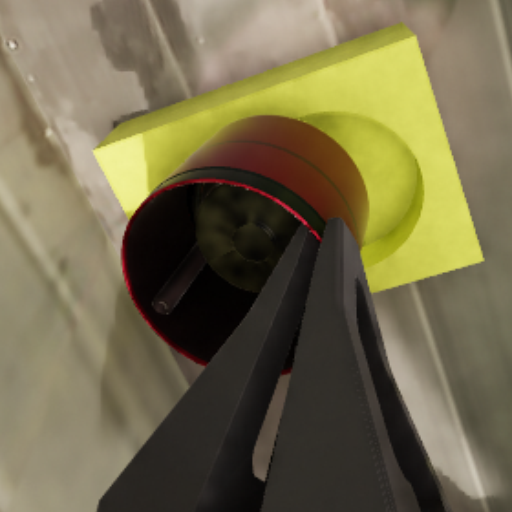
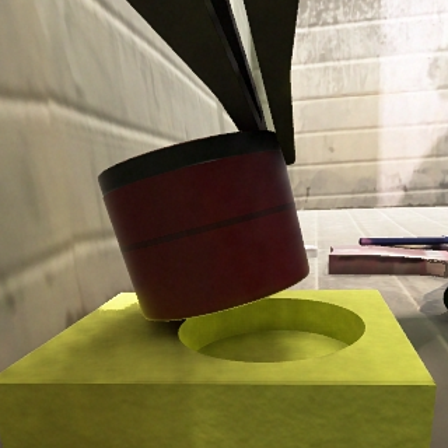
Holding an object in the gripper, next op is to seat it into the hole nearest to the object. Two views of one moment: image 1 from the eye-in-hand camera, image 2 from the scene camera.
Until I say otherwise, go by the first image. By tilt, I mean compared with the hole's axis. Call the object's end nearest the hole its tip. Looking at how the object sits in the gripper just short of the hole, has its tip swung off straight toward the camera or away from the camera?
Its tip has swung 2° toward the camera.
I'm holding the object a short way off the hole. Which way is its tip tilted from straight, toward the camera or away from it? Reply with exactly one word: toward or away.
toward
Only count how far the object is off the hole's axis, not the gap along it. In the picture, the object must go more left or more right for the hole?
More right
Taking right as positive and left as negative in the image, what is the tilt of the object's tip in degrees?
13°
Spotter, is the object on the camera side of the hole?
Yes
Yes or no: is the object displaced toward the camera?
Yes
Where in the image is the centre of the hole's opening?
(333,196)
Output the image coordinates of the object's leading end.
(278,199)
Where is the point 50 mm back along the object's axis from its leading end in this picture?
(227,284)
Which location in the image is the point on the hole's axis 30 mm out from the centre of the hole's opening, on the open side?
(335,238)
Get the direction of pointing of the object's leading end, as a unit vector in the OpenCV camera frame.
[0.25, -0.34, 0.91]
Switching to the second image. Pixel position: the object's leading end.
(227,292)
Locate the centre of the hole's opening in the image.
(271,323)
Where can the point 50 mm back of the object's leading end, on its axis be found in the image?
(190,160)
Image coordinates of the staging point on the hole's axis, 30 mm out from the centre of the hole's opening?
(268,242)
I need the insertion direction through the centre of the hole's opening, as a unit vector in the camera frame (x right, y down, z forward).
[0.03, 0.94, 0.33]
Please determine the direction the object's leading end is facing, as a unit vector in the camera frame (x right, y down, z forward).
[0.24, 0.94, 0.26]
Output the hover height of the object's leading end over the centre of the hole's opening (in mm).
9 mm
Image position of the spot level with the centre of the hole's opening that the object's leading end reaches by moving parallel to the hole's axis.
(229,315)
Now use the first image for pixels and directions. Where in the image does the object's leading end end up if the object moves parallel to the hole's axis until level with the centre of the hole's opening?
(280,187)
